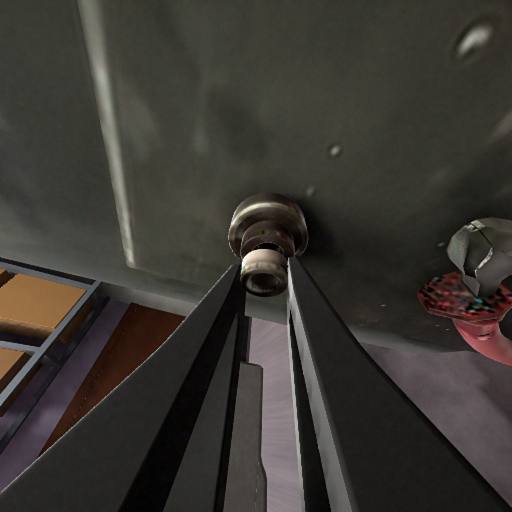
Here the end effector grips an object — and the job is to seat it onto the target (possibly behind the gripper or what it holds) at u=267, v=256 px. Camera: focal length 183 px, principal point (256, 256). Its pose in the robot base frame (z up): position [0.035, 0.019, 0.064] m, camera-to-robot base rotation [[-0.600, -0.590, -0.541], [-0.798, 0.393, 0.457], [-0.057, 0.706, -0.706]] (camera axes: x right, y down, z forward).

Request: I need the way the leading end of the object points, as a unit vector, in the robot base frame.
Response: [-0.01, -0.01, -1.00]
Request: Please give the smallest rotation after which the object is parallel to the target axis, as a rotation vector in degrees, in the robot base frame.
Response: [1, -1, 0]
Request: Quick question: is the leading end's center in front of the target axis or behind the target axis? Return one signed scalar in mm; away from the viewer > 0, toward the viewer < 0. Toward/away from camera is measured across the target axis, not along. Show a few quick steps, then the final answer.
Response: Leading end at (265, 264), target at (267, 256)
Gap along the axis ≈ 0.9 mm
Pushed straight on, it lands at (265, 262)
Its miss has a component of 5.8 px away from the viewer
Scale that way ≈ 1.99 px/mm
Offset = 5.8 / 1.99 = 2.9 mm
So: +2.9
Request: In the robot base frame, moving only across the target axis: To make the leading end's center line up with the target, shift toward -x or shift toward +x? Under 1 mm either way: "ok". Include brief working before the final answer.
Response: Move to the right ≈ 0.7 mm, along [-0.58, -0.81, 0.00]
Move away from the viewer ≈ -2.9 mm, along [-0.81, 0.58, 0.00]
x: 0.7 × -0.58 + -2.9 × -0.81 = 1.9 mm
So: +x
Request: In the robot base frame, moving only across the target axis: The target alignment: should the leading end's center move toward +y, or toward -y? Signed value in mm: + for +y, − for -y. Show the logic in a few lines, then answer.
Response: Move to the right ≈ 0.7 mm, along [-0.58, -0.81, 0.00]
Move away from the viewer ≈ -2.9 mm, along [-0.81, 0.58, 0.00]
y: 0.7 × -0.81 + -2.9 × 0.58 = -2.2 mm
So: -2.2
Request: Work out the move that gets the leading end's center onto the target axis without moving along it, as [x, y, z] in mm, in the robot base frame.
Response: [2.0, -2.2, 0.0]
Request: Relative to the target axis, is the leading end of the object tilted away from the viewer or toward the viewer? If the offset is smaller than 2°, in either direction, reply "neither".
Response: neither
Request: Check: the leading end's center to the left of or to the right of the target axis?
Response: Left
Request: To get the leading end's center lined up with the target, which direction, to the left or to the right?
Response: Right
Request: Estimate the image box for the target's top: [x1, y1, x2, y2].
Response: [240, 234, 295, 273]
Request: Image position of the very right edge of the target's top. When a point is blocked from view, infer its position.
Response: (295, 257)
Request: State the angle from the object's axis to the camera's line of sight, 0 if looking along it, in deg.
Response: 47°
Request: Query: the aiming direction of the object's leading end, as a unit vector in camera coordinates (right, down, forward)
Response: [0.07, -0.70, 0.71]
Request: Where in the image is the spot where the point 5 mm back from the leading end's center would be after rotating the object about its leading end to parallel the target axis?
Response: (264, 275)
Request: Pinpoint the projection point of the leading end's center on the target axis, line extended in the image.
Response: (267, 258)
